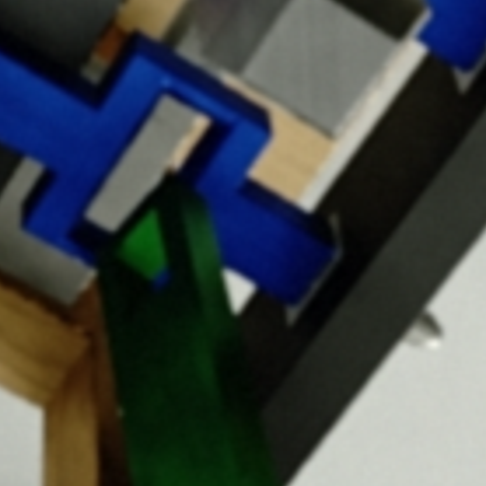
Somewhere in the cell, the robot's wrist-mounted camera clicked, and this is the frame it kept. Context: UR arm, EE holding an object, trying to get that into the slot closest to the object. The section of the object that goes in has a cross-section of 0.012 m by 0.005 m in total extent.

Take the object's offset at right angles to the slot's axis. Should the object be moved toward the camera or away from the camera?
toward the camera
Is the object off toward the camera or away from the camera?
away from the camera
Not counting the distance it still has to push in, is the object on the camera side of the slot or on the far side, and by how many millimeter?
On the far side, 2.4 mm.
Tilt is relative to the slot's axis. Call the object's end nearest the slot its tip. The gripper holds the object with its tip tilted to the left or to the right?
The tip is tilted to the left.
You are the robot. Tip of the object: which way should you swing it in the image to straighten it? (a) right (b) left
a
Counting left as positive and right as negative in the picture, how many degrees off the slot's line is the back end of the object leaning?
-5°
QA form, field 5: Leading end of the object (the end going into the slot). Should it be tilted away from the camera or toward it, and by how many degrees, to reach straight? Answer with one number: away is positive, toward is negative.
3°
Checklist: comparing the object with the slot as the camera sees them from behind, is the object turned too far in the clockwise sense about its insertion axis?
Yes
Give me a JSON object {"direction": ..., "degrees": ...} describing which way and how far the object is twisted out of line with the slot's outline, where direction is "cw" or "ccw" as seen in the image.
{"direction": "cw", "degrees": 7}
